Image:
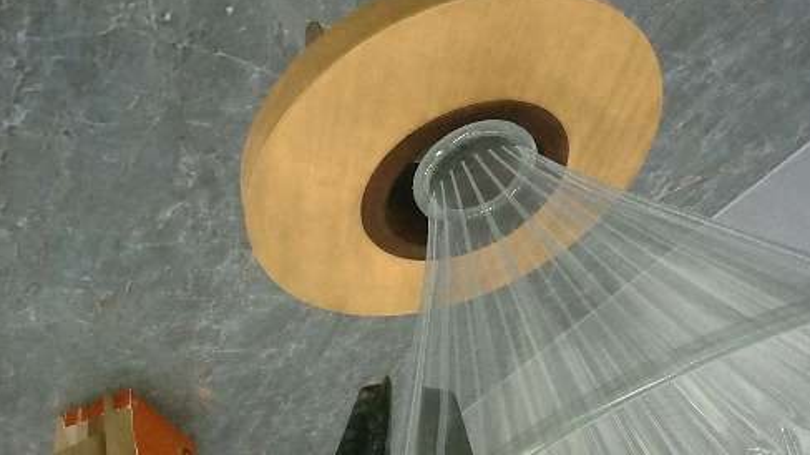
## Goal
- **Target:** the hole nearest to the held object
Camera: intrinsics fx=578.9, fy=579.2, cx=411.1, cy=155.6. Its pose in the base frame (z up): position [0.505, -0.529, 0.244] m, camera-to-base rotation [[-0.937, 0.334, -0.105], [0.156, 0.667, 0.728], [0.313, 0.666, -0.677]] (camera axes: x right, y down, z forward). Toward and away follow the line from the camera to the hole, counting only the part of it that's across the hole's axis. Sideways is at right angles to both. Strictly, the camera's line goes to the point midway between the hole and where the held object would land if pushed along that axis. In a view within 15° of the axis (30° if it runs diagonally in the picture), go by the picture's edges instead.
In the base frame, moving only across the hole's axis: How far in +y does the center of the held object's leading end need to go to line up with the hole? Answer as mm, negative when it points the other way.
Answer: 13

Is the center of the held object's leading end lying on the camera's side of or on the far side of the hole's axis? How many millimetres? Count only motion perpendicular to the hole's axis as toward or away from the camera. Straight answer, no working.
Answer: 12 mm to the camera's side

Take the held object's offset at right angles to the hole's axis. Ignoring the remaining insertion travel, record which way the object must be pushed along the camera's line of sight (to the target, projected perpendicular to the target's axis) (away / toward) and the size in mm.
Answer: Away, 12 mm

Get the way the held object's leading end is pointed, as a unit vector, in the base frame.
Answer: [0.00, 0.06, -1.00]
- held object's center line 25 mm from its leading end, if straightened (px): x=516, y=246
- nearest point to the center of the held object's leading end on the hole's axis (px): x=475, y=203
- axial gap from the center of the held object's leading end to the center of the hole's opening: 5 mm
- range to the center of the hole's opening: 16.2 cm
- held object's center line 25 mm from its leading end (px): x=516, y=242
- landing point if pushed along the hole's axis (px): x=466, y=158
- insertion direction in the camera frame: [-0.31, -0.67, 0.68]
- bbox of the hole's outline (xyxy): [389, 125, 545, 245]
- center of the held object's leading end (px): x=474, y=171
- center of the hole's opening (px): x=468, y=190
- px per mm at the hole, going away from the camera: 2.2
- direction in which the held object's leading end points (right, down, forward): [-0.30, -0.62, 0.72]

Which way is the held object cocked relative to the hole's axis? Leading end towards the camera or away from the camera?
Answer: away

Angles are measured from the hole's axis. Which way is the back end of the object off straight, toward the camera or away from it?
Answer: Toward the camera, by 3°.
